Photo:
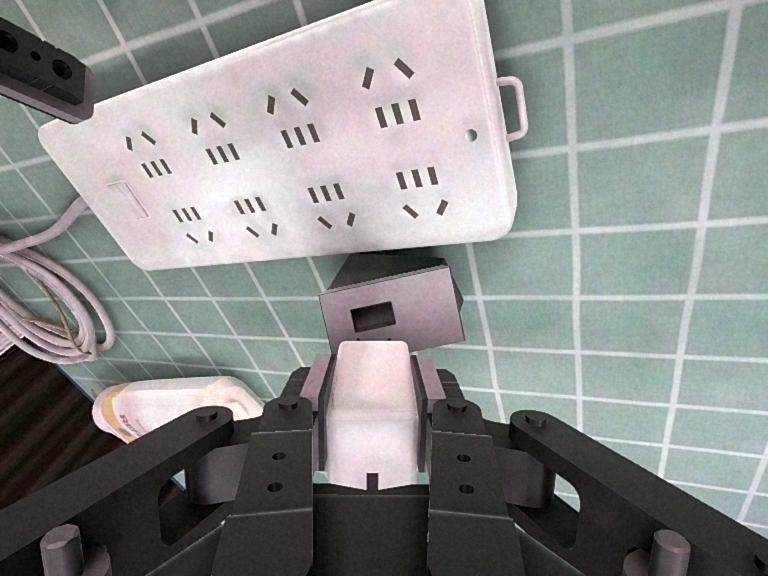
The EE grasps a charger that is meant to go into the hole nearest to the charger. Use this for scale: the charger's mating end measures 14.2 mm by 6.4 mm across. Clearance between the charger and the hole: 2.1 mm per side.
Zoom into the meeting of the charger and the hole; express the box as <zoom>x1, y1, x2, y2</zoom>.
<zoom>290, 290, 430, 430</zoom>
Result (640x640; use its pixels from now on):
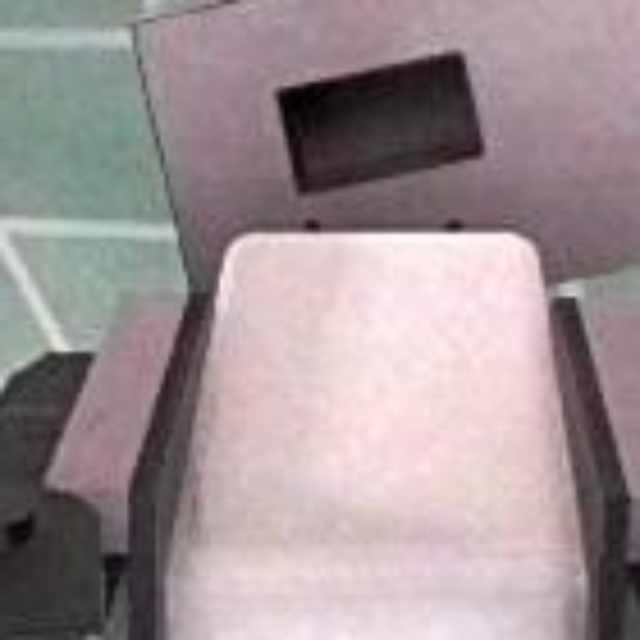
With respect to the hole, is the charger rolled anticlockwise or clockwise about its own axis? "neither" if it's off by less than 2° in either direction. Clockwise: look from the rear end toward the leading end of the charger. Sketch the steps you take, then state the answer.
Across its leading end, its midline runs from (304, 250) to (461, 250)
Matched to the hole, that would run from (306, 266) to (460, 235)
So it's rolled about 13° clockwise
Final answer: Clockwise
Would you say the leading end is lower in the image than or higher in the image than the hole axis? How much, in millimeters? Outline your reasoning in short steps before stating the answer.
Leading end at (383, 250), hole at (380, 123)
Gap along the axis ≈ 10.8 mm
Pushed straight in, it lands at (385, 229)
Its miss has a component of 105.4 px toward the bottom of the picture
Scale that way ≈ 10.41 px/mm
Offset = 105.4 / 10.41 = 10.1 mm
Final answer: Lower, 10.1 mm
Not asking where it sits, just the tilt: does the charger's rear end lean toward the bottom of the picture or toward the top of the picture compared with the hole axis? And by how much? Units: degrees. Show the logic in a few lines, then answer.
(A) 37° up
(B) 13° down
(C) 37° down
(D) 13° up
Leading end at (383, 250)
50 mm back along its center line: (378, 558)
If it were straight, that would be at (365, 396)
The difference has a component of 168.0 px toward the bottom of the picture
At about 14.74 px/mm, that's 168.0 / 14.74 = 11.4 mm
Its rear end leans asin(11.4 / 50) = 13° that way, so its leading end points toward the top of the picture
Final answer: B
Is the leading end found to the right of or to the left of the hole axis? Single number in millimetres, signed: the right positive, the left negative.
0.5
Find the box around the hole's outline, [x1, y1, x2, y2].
[273, 49, 486, 198]
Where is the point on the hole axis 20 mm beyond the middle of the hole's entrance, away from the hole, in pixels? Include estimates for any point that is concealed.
(374, 154)
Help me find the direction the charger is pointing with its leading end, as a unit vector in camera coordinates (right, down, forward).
[-0.02, -0.29, 0.96]
